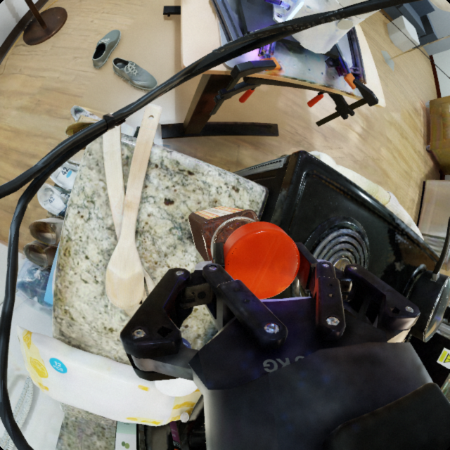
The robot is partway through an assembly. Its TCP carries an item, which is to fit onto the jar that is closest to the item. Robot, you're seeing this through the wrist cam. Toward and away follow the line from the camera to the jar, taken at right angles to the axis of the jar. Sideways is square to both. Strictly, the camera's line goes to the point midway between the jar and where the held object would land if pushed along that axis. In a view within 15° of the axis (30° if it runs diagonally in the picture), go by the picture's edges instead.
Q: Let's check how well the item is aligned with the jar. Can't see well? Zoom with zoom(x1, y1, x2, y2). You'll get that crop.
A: zoom(200, 180, 320, 300)
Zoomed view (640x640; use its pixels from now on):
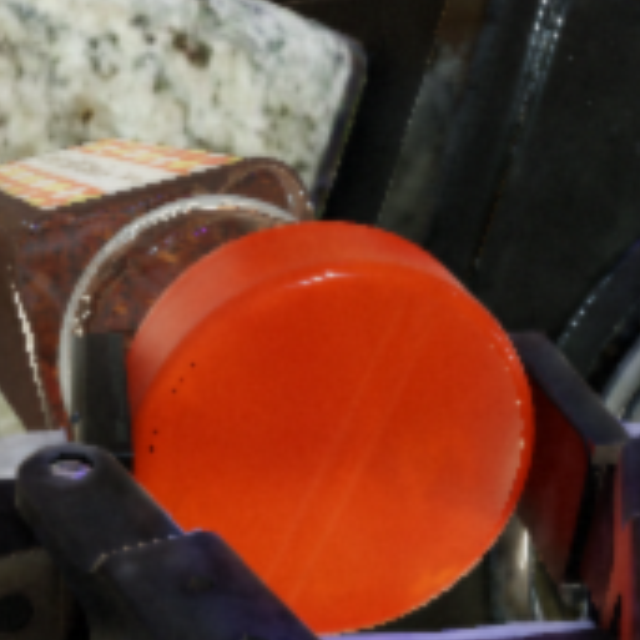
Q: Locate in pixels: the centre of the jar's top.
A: (260, 380)
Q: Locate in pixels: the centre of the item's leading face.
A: (308, 402)
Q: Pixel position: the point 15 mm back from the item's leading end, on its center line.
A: (329, 446)
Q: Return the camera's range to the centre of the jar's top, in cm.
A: 18.0 cm
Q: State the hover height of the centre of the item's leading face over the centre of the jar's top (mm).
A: 10.9
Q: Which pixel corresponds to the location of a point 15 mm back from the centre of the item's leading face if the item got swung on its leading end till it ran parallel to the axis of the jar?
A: (354, 430)
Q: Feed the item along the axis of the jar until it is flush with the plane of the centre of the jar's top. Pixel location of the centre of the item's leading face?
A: (279, 385)
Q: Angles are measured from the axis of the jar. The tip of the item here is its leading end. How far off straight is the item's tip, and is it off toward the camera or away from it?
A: 7°, away from the camera
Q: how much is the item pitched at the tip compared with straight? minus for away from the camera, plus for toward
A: -7°
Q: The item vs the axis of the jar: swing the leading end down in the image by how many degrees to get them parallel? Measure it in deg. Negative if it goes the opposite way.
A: 14
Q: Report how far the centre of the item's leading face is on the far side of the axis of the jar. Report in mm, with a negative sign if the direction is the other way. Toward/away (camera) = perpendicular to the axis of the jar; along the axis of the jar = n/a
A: 3.2
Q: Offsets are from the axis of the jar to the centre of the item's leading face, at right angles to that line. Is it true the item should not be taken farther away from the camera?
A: Yes
